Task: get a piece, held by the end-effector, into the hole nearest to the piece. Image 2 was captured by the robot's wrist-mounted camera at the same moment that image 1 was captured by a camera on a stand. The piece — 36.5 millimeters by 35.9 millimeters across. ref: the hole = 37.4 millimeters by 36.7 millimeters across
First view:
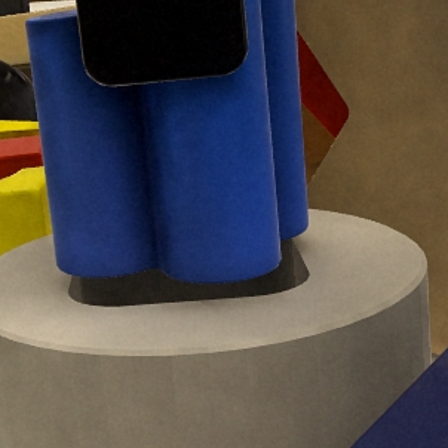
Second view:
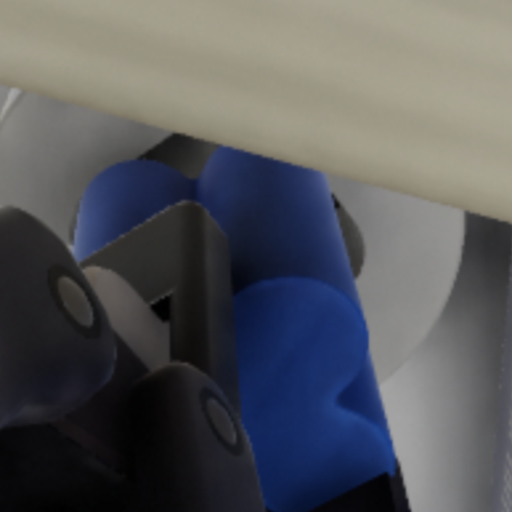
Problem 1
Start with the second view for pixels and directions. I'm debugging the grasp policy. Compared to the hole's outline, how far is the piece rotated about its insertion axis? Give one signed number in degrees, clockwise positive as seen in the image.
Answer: 22°
